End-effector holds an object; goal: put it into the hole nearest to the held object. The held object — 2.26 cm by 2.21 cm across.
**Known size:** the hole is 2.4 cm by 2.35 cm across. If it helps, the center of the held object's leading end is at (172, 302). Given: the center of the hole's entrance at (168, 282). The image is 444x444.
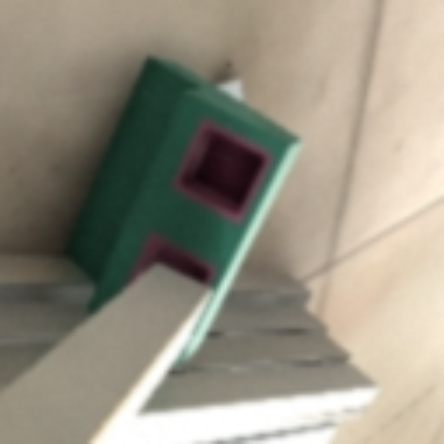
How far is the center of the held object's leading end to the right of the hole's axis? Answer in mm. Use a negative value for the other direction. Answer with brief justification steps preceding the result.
Leading end at (172, 302), hole at (168, 282)
Gap along the axis ≈ 10.8 mm
Pushed straight in, it lands at (181, 294)
Its miss has a component of 13.3 px right
Scale that way ≈ 2.56 px/mm
Offset = 13.3 / 2.56 = 5.2 mm
So: 5.2
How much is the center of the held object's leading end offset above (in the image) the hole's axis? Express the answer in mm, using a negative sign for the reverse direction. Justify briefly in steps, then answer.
Leading end at (172, 302), hole at (168, 282)
Gap along the axis ≈ 10.8 mm
Pushed straight in, it lands at (181, 294)
Its miss has a component of 11.1 px toward the bottom of the picture
Scale that way ≈ 2.59 px/mm
Offset = 11.1 / 2.59 = 4.3 mm
So: -4.3
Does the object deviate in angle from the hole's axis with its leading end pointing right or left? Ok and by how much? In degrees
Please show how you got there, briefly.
Leading end at (172, 302)
50 mm back along its center line: (137, 340)
If it were straight, that would be at (119, 343)
The difference has a component of 17.3 px right
At about 3.05 px/mm, that's 17.3 / 3.05 = 5.7 mm
Its back end leans asin(5.7 / 50) = 7° that way, so its leading end points left
So: 7° left
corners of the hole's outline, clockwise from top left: (153, 239), (209, 271), (183, 324), (129, 293)
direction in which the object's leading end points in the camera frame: [0.25, -0.31, 0.92]
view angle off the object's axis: 18°
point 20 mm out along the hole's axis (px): (150, 295)
